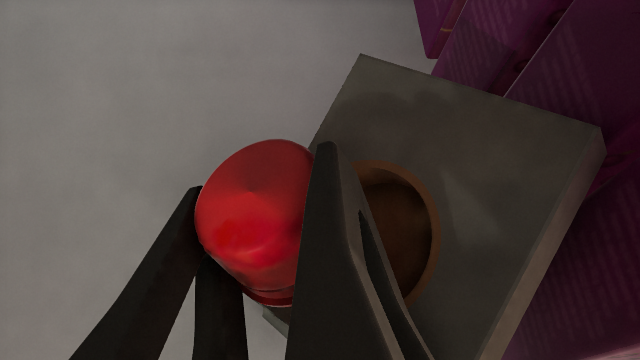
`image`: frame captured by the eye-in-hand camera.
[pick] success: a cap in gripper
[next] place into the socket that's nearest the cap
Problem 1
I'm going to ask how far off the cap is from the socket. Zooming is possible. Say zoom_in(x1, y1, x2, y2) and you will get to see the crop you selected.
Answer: zoom_in(170, 10, 520, 360)
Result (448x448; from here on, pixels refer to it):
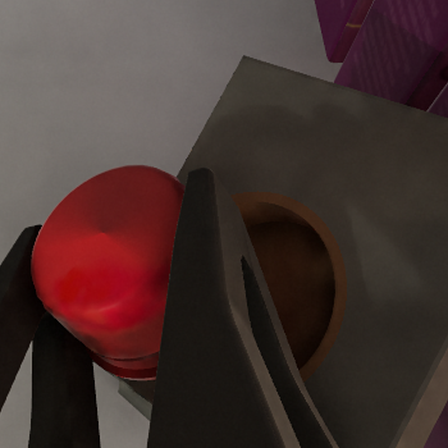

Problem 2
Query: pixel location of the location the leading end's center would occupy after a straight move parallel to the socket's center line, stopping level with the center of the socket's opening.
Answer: (205, 315)

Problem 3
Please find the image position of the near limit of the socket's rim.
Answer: (324, 335)

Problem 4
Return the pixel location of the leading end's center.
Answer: (161, 296)

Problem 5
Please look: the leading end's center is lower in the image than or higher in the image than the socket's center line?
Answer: lower

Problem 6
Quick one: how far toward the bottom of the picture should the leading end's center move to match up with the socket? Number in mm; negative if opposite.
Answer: -6.6

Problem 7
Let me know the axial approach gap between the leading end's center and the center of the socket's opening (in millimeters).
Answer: 16.4

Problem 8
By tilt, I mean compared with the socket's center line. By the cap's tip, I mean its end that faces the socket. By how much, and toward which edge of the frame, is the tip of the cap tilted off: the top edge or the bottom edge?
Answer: 14° toward the bottom edge

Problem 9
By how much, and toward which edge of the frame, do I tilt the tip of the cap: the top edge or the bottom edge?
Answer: 14° toward the top edge

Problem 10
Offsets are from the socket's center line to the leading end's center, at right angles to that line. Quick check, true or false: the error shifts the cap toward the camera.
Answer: False

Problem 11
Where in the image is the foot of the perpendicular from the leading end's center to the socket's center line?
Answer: (199, 273)

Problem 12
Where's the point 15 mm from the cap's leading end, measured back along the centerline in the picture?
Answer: (121, 253)

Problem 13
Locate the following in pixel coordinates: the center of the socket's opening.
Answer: (239, 295)

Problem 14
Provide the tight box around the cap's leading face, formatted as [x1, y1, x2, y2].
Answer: [83, 220, 246, 382]
